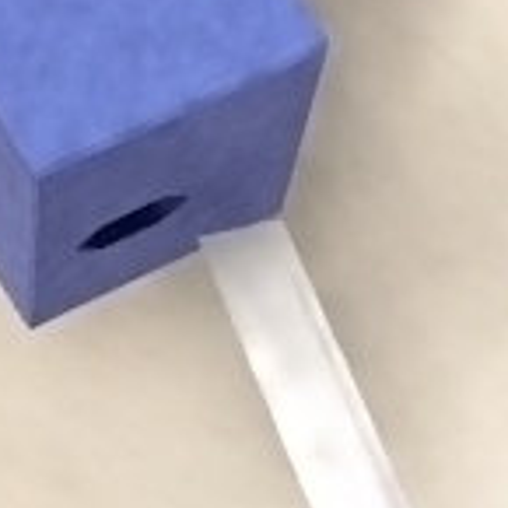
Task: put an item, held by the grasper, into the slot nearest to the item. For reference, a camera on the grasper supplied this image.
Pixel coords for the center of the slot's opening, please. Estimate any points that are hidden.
[133, 222]

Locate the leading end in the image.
[240, 228]

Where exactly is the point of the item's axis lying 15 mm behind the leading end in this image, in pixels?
[291, 348]

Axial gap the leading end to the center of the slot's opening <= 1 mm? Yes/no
no

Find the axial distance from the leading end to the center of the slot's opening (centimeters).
0.6

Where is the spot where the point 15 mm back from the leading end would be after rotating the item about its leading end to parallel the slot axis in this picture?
[322, 358]

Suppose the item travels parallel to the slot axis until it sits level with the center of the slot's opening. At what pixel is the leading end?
[208, 178]

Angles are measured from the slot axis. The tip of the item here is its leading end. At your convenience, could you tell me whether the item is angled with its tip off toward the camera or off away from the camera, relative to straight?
Away

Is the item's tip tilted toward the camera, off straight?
No.

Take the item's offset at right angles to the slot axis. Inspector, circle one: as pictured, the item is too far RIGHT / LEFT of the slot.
Right
